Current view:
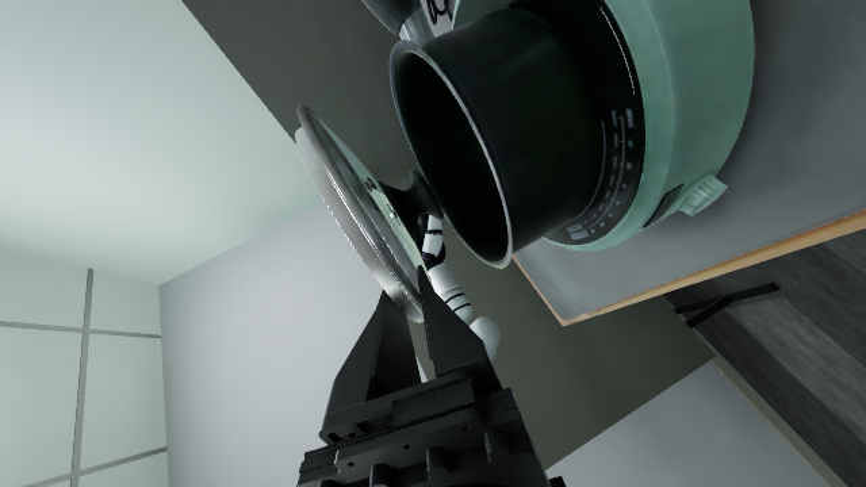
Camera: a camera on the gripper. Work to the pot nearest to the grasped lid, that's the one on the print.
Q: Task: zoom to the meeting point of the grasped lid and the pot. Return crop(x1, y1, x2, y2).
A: crop(160, 0, 550, 390)
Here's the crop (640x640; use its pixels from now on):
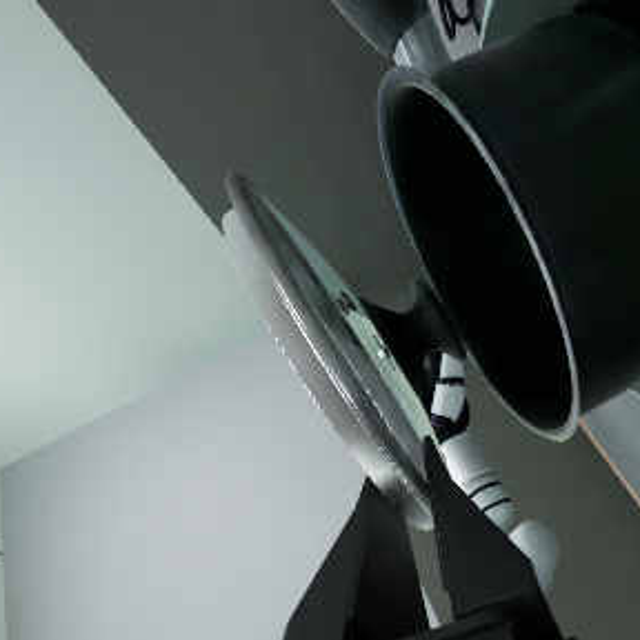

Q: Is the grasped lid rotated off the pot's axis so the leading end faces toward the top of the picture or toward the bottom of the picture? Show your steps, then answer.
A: Leading end at (446, 316)
50 mm back along its center line: (363, 366)
If it were straight, that would be at (360, 362)
The difference has a component of 5.6 px toward the bottom of the picture
At about 2.0 px/mm, that's 5.6 / 2.0 = 2.8 mm
Its back end leans asin(2.8 / 50) = 3° that way, so its leading end points toward the top of the picture
So: up

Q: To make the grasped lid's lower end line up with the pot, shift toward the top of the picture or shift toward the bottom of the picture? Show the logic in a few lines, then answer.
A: Leading end at (446, 316), pot at (469, 283)
Gap along the axis ≈ 19.3 mm
Pushed straight in, it lands at (479, 299)
Its miss has a component of 18.8 px toward the bottom of the picture
Scale that way ≈ 1.96 px/mm
Offset = 18.8 / 1.96 = 9.6 mm
So: up

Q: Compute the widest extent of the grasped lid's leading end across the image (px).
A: 80 px

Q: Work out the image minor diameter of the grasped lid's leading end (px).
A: 12 px

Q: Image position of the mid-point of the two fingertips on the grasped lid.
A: (410, 455)

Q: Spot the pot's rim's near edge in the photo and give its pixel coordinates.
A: (530, 244)

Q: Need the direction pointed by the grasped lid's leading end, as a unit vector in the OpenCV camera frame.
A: [0.85, -0.52, 0.06]

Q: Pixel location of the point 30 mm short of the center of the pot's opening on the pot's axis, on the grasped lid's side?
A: (419, 309)
